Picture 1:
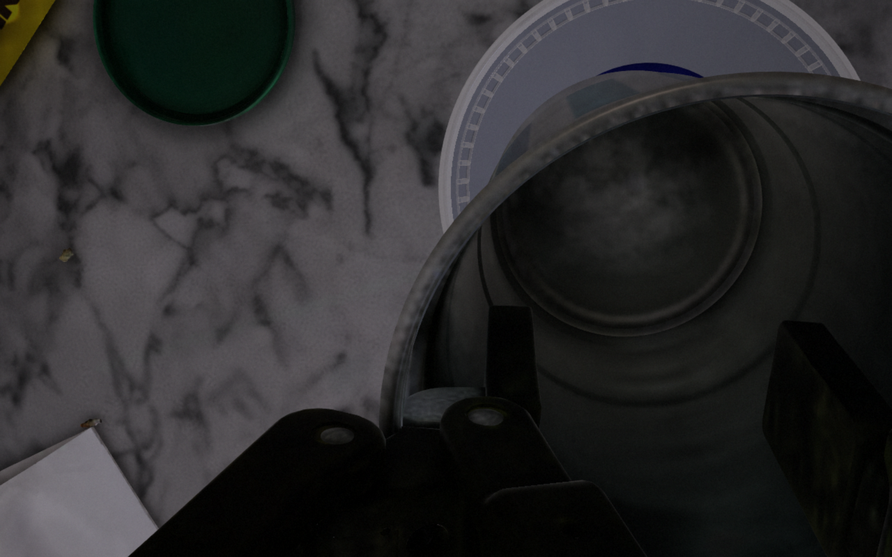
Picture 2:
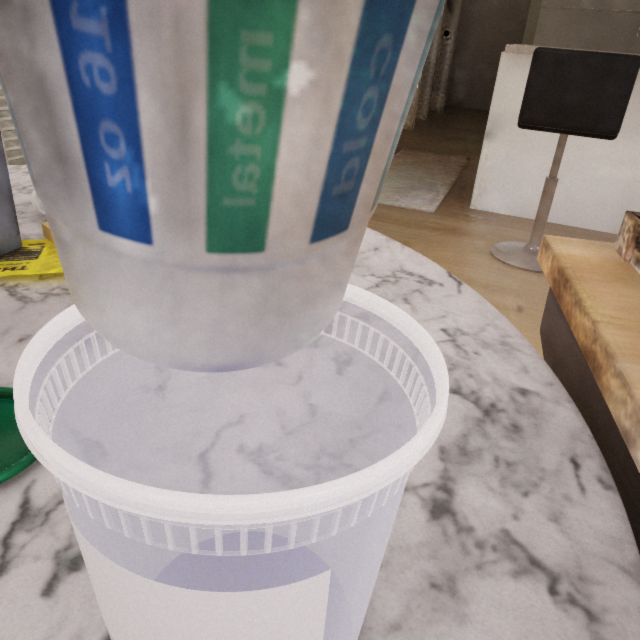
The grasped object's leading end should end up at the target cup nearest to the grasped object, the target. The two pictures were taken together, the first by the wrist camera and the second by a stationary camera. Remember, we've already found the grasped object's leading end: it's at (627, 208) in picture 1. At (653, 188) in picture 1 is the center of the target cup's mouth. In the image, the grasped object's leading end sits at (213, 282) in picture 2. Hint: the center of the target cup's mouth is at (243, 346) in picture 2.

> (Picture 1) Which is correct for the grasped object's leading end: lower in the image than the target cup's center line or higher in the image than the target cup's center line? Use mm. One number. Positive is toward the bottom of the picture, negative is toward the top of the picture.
4

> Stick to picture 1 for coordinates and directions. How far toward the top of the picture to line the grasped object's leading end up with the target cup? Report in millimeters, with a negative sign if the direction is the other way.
4

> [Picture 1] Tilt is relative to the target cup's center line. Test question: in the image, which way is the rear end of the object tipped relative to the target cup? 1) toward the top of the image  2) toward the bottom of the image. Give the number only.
2

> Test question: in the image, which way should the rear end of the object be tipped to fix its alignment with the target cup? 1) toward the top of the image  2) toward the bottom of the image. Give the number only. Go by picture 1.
1

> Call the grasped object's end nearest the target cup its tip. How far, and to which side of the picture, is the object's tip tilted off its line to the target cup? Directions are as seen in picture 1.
7° to the left

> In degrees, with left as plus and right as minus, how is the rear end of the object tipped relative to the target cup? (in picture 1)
-7°
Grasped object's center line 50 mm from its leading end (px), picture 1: (659, 274)
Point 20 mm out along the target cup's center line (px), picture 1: (656, 192)
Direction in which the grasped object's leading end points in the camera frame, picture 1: [0.04, -0.33, 0.94]
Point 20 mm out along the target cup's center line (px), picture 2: (244, 282)
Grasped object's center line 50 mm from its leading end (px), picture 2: (216, 88)
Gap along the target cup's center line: 20 mm
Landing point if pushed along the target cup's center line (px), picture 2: (215, 349)
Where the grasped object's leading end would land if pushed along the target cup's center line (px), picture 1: (626, 203)
